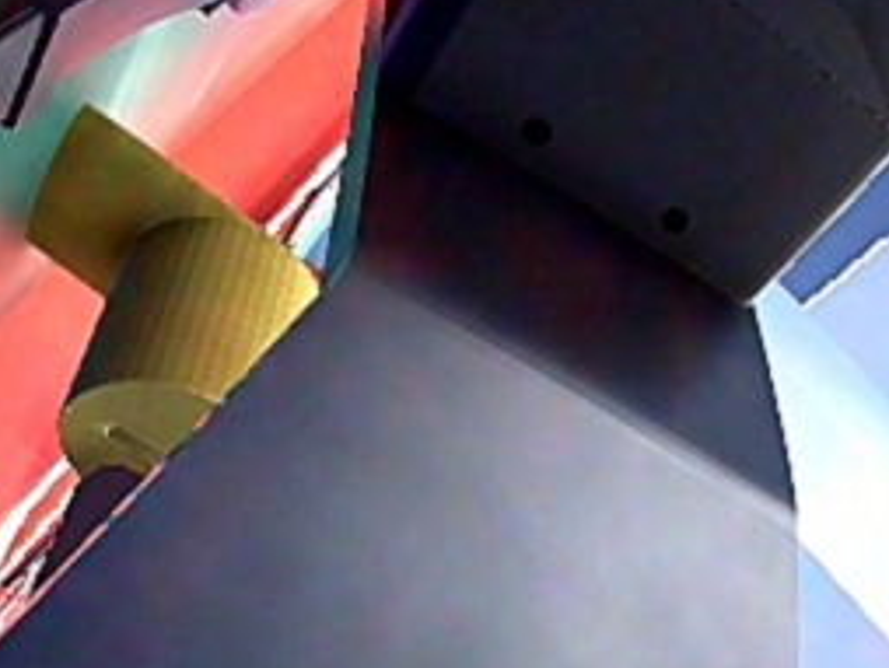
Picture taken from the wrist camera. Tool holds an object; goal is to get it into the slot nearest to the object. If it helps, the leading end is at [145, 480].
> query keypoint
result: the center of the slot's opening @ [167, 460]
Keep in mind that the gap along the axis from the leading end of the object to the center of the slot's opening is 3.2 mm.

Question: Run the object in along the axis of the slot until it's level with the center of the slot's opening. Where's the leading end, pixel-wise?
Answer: [151, 464]
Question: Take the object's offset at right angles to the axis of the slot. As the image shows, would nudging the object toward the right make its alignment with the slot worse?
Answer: No
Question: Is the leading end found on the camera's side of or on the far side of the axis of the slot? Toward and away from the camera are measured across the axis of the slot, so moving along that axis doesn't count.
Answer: far side
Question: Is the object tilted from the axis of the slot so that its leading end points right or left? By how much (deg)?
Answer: 0.6° left
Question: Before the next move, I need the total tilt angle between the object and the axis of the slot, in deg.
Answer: 0.8
